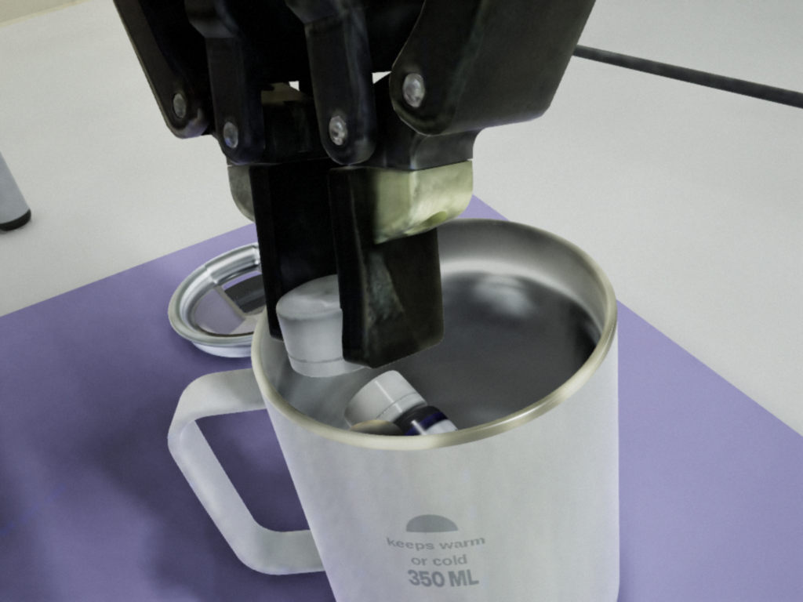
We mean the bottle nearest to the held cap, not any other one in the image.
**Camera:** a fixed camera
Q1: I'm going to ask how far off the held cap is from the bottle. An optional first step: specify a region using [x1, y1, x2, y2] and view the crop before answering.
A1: [210, 240, 500, 530]
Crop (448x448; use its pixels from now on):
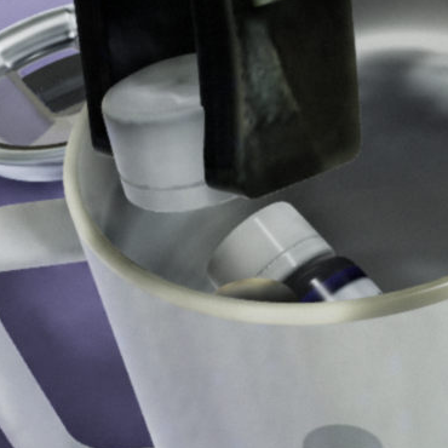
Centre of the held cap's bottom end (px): [203, 172]
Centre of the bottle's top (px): [246, 316]
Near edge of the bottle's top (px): [257, 356]
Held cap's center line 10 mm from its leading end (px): [185, 105]
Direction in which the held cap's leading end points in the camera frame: [0.21, 0.90, 0.38]
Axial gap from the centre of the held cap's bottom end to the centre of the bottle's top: 26.4 mm
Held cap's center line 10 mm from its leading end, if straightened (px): [187, 113]
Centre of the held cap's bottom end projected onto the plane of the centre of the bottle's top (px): [240, 311]

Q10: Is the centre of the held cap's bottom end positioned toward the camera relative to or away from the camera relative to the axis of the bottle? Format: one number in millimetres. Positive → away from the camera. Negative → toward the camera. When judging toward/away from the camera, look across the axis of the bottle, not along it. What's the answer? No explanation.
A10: 1.4

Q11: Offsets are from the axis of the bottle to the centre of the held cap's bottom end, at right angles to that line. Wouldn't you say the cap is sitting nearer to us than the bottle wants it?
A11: No

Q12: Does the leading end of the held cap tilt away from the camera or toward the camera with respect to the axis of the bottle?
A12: Toward

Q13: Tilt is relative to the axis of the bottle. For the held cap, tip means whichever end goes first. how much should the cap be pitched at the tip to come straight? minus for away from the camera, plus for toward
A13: -12.2°
